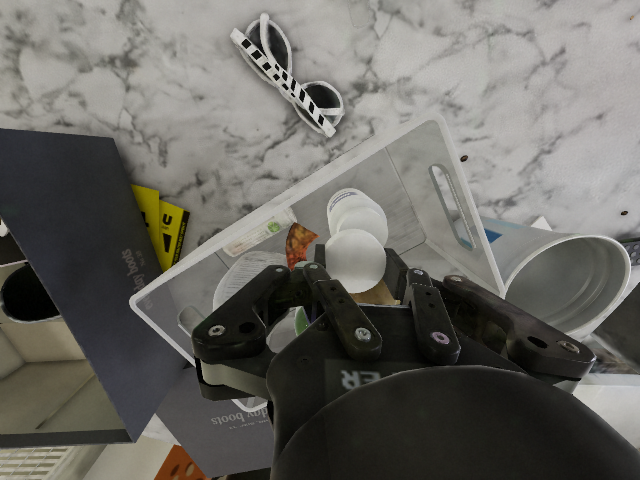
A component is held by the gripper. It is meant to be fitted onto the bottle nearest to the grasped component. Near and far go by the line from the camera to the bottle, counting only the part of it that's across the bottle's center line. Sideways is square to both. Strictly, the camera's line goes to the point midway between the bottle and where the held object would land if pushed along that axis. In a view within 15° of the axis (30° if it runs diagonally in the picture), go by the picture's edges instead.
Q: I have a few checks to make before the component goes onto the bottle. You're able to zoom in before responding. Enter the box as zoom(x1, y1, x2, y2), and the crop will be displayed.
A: zoom(270, 200, 390, 320)
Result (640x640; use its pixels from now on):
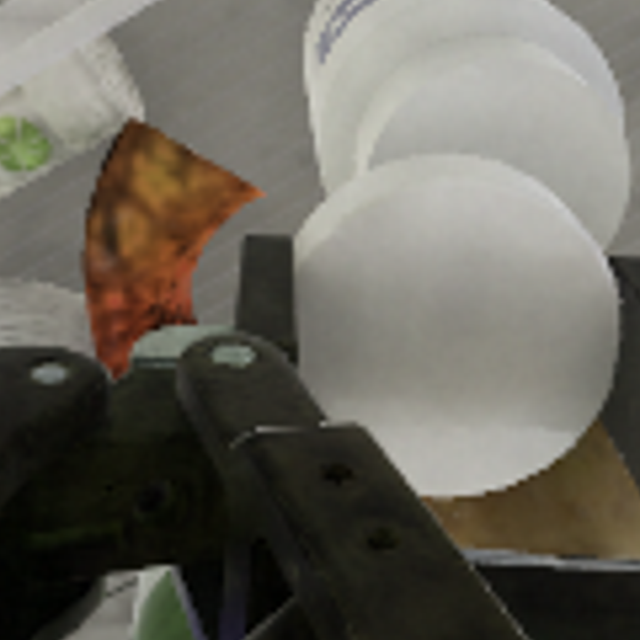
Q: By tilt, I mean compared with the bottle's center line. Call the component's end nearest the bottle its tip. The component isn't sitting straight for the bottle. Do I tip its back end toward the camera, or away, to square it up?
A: Away
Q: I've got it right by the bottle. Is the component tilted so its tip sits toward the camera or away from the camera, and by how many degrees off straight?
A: Tip away from the camera, 4.1°
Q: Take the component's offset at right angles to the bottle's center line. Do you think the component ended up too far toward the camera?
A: No
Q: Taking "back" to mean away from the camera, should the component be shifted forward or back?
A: forward
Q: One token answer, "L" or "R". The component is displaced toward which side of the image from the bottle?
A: L
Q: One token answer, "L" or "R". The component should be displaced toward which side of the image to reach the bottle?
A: R
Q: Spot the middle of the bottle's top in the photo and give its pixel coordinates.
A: [497, 189]
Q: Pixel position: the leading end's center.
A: [436, 310]
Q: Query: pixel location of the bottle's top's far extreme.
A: [544, 300]
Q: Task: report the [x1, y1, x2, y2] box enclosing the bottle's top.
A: [363, 59, 631, 309]
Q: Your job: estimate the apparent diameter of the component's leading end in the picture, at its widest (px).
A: 325 px
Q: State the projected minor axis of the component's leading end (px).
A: 299 px
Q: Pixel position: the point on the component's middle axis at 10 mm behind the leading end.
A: [447, 336]
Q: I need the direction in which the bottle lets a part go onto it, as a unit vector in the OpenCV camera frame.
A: [-0.01, -0.35, 0.94]
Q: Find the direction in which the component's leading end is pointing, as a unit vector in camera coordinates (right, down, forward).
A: [-0.01, -0.28, 0.96]
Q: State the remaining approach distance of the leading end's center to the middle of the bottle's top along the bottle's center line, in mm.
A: 14.3 mm
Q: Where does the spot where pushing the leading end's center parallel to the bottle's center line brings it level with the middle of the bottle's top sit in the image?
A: [423, 270]
